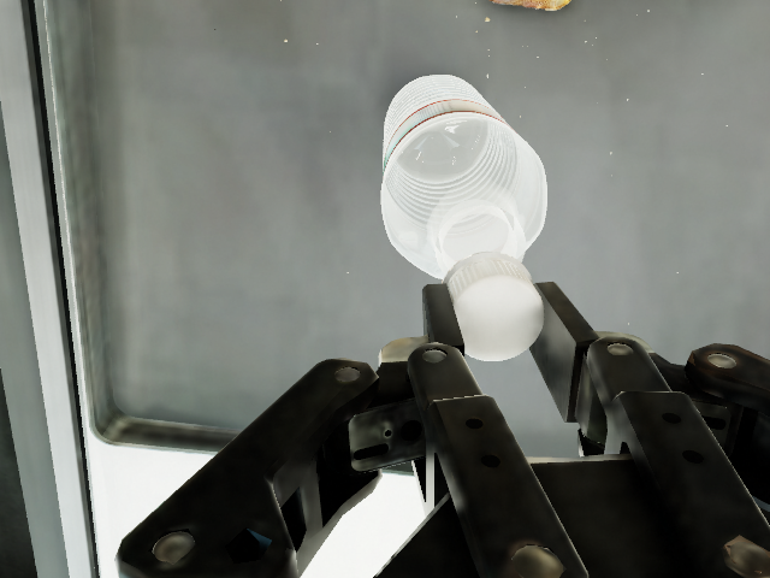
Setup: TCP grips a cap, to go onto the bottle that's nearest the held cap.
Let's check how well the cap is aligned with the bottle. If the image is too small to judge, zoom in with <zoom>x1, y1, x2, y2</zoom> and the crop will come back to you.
<zoom>390, 200, 590, 400</zoom>
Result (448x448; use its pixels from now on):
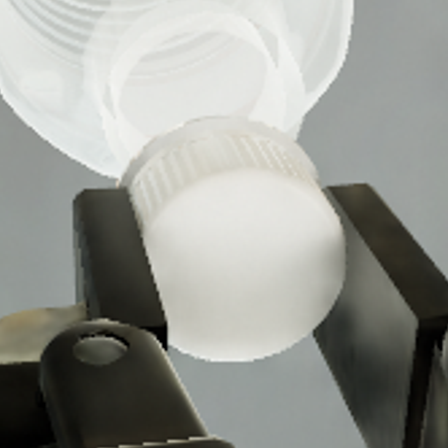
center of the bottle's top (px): [200, 110]
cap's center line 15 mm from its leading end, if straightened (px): [231, 270]
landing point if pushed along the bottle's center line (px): [205, 183]
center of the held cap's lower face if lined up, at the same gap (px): [209, 138]
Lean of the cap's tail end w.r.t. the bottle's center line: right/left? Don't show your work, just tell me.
right
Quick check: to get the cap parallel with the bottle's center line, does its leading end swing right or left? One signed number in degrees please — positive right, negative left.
3.7
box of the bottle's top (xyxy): [115, 29, 286, 187]
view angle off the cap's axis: 26.9°
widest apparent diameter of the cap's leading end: 217 px
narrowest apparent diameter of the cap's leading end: 190 px
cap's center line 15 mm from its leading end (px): [239, 266]
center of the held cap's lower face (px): [214, 214]
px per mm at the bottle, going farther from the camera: 7.1
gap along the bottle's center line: 9.3 mm
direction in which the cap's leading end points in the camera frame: [-0.04, -0.40, 0.91]
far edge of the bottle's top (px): [223, 183]
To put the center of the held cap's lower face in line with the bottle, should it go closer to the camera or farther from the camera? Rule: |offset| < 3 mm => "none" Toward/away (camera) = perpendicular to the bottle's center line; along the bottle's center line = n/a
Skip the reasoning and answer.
closer
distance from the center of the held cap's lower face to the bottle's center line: 10.5 mm
